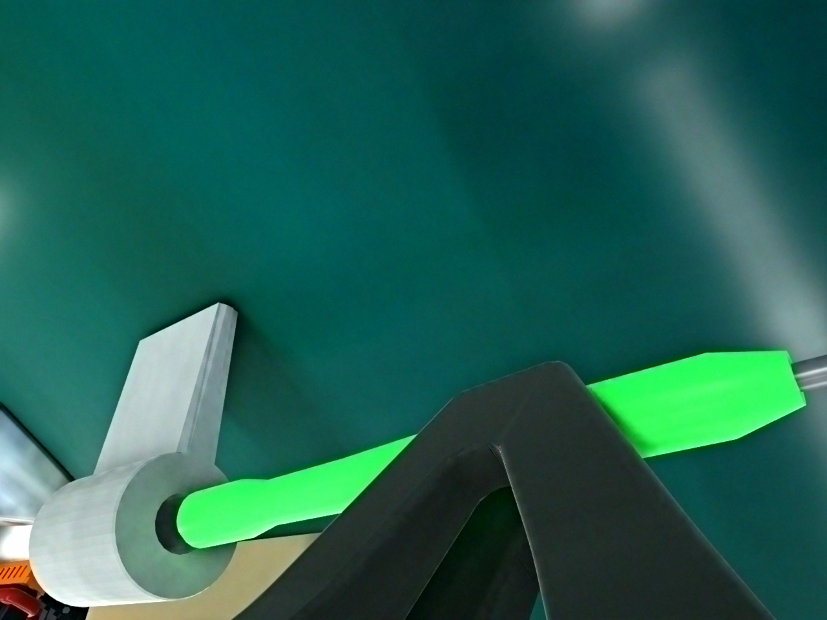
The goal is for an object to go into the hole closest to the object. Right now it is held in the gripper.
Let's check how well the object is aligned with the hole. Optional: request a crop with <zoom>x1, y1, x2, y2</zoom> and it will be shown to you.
<zoom>80, 390, 310, 620</zoom>
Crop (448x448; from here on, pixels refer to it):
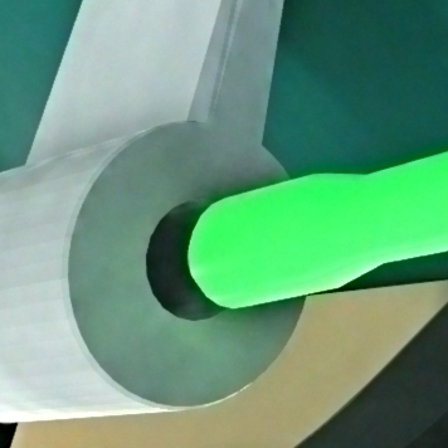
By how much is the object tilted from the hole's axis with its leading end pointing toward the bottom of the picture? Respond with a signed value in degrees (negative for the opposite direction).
1.8
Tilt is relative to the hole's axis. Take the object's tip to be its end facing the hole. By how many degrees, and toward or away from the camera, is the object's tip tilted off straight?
4.1 degrees, toward the camera.
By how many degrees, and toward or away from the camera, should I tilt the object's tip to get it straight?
4.1 degrees, away from the camera.
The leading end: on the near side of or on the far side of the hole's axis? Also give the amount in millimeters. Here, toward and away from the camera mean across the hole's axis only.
far side, 0.5 mm
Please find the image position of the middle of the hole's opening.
(199,259)
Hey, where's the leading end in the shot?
(214,256)
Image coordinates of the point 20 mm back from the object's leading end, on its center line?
(388,215)
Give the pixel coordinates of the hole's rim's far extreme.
(249,249)
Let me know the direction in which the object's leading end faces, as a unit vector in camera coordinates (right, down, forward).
[-0.80, 0.31, 0.51]
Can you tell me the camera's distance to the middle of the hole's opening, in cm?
11.8 cm
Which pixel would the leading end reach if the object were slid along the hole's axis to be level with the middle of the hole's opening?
(204,258)
